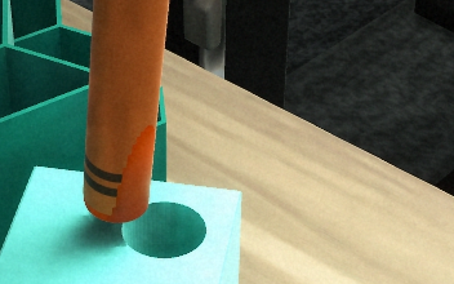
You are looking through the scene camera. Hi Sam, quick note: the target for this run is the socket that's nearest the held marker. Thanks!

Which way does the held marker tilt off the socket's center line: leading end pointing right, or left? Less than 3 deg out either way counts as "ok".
Left

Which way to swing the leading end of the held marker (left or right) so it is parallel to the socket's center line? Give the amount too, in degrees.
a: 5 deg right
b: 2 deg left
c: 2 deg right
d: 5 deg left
a

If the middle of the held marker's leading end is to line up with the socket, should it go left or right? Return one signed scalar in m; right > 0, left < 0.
+0.0105

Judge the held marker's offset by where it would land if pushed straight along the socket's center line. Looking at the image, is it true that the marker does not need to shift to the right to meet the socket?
No

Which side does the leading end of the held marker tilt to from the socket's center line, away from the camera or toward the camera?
Away

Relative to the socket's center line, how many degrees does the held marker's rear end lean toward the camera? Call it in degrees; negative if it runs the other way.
+4

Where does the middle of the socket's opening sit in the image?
(164, 229)

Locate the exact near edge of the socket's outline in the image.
(165, 258)

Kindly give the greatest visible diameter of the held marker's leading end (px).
65

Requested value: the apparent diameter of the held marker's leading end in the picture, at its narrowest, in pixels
45

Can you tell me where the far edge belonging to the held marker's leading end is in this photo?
(116, 179)

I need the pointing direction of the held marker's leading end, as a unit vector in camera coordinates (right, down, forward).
[-0.20, 0.68, 0.71]

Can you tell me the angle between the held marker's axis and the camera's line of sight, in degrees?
45

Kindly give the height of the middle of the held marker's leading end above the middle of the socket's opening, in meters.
0.0076

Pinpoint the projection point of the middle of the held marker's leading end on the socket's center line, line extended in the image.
(164, 204)

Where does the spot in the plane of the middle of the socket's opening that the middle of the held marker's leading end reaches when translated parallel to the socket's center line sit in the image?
(117, 226)
